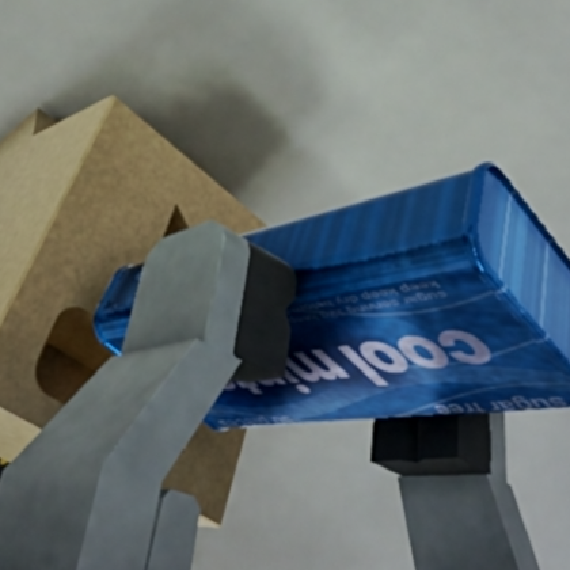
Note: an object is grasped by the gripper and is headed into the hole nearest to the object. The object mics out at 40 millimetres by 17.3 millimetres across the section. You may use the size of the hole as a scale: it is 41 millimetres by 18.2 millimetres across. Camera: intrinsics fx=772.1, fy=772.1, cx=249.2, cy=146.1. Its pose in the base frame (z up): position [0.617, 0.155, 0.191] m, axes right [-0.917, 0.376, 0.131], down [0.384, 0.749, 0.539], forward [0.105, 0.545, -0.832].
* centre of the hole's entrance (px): [124, 385]
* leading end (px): [174, 349]
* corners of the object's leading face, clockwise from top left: [122, 255], [250, 365], [224, 440], [83, 330]
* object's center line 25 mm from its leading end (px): [265, 334]
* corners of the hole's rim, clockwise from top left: [66, 297], [204, 387], [179, 469], [26, 383]
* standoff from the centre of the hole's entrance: 13.2 mm
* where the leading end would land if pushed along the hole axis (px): [133, 355]
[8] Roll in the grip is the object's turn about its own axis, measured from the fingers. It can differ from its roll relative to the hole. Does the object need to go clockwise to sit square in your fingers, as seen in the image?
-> No
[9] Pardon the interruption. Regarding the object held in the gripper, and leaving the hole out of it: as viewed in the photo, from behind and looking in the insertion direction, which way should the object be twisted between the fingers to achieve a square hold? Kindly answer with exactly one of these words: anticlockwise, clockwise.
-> anticlockwise
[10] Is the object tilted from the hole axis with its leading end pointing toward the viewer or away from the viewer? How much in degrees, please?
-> 1 degree toward
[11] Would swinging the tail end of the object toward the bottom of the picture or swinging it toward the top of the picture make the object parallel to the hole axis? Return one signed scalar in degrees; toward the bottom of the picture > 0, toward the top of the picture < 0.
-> 1
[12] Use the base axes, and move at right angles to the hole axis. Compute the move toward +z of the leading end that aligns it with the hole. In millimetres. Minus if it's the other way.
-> 5.7
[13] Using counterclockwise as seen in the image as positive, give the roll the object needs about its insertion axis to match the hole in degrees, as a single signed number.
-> 5
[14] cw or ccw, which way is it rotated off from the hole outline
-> cw
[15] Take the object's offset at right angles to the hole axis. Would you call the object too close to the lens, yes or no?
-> No
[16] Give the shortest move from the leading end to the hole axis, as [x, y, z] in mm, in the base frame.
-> [3.0, 1.4, 5.7]
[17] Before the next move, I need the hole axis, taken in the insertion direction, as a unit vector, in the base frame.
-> [0.82, 0.28, -0.50]
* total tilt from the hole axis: 1 degree
